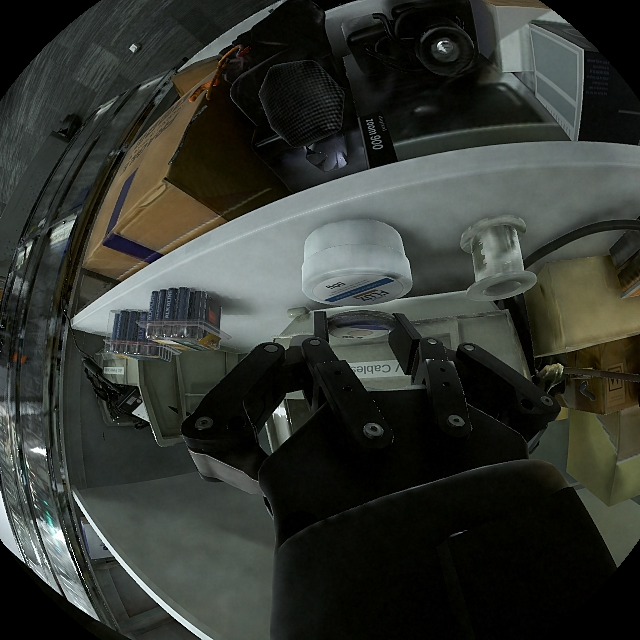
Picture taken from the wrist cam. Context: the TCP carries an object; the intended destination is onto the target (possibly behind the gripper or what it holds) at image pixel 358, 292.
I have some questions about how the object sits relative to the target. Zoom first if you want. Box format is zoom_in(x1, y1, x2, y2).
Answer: zoom_in(260, 160, 480, 380)
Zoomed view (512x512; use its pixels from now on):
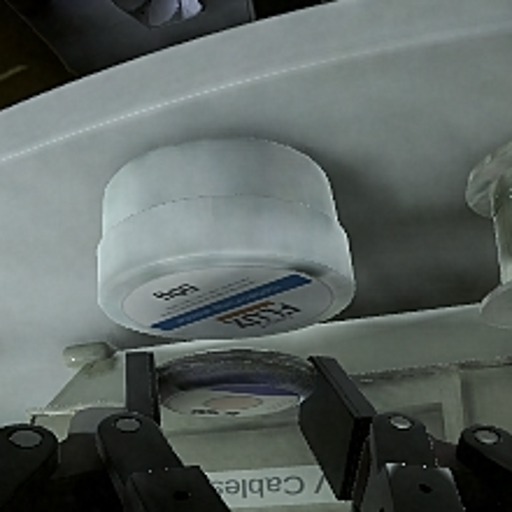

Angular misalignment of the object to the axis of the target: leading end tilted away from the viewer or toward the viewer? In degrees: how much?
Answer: Away, 2.2 degrees

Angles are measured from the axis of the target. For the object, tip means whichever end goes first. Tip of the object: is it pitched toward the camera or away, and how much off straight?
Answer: Away, 2.2°

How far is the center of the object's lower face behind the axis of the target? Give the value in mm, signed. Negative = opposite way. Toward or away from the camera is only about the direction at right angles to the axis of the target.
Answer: 20.7

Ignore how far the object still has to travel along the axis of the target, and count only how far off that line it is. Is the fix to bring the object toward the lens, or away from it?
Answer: Toward the lens, 20.7 mm.
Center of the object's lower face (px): (231, 362)
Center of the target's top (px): (229, 307)
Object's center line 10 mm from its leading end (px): (232, 400)
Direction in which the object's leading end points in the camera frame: [0.00, -0.96, 0.28]
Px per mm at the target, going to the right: 4.4
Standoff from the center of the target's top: 7.6 mm
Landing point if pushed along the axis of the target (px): (229, 334)
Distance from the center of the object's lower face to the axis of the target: 20.7 mm
